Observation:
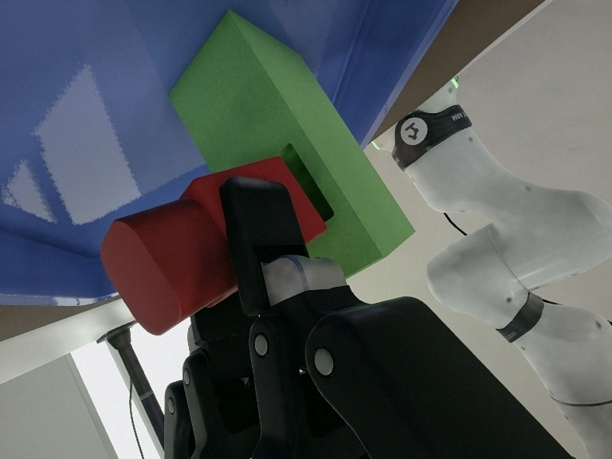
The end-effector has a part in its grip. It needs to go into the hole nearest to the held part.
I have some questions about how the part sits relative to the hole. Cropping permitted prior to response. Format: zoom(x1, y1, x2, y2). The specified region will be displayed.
zoom(60, 0, 440, 380)
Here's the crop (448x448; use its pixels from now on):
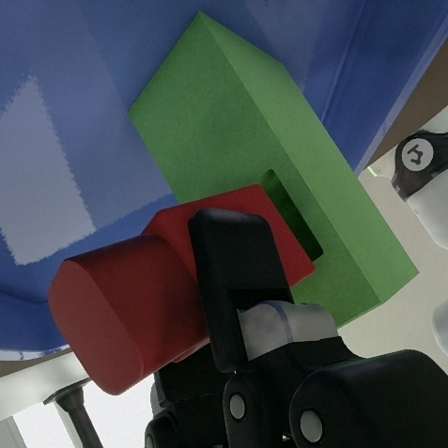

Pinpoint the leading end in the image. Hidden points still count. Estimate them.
[257, 250]

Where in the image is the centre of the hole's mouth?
[262, 237]

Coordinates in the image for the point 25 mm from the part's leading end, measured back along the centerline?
[201, 277]

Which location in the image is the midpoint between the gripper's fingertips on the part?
[199, 249]

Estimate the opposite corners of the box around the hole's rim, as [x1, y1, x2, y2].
[209, 166, 325, 302]

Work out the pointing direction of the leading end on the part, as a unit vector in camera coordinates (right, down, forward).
[0.55, -0.34, 0.76]

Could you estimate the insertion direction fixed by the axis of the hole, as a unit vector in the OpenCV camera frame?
[0.48, -0.15, 0.86]

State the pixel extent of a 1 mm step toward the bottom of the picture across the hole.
3.0

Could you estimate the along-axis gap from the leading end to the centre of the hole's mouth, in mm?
5.5 mm

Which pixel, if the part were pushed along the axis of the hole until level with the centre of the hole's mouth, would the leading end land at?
[267, 248]

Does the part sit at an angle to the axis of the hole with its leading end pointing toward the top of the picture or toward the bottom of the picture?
Up

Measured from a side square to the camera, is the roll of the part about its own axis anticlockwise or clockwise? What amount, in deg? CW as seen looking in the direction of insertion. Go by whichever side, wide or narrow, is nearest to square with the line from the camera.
Anticlockwise, 10°

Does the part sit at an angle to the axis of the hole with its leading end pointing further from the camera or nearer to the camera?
Nearer

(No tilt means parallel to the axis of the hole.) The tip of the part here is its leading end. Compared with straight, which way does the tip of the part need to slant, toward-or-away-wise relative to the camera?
Away from the camera

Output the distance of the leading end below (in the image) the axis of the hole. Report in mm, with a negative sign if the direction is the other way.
3.8

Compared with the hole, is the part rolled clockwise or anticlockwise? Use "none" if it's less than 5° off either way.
none

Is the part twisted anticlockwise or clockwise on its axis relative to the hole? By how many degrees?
Clockwise, 1°
